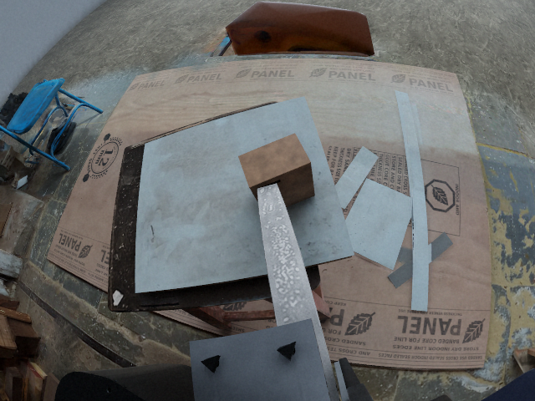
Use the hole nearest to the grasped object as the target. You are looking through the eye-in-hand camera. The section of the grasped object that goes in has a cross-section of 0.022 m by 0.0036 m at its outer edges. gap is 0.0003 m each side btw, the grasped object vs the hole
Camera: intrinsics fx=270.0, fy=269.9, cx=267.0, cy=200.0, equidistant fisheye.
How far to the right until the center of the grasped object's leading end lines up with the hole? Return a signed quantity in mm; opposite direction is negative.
3

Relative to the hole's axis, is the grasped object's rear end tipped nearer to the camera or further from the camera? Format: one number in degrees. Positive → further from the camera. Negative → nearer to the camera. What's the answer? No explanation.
-17

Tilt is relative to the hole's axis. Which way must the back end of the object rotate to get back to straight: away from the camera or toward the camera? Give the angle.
Away from the camera, 17°

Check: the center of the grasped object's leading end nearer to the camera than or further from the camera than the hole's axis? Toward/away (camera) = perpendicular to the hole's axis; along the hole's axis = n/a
nearer

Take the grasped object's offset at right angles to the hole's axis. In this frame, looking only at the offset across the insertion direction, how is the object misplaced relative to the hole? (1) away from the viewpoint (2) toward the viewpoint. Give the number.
2

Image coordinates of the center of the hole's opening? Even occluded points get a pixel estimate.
[269, 185]

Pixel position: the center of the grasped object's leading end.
[267, 187]

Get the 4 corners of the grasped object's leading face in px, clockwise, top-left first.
[256, 188], [277, 183], [277, 185], [257, 191]

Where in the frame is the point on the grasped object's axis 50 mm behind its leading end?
[276, 227]

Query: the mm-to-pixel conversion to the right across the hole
1.1

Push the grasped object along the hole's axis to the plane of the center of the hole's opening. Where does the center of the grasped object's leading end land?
[266, 184]

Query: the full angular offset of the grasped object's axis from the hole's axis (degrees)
18 degrees
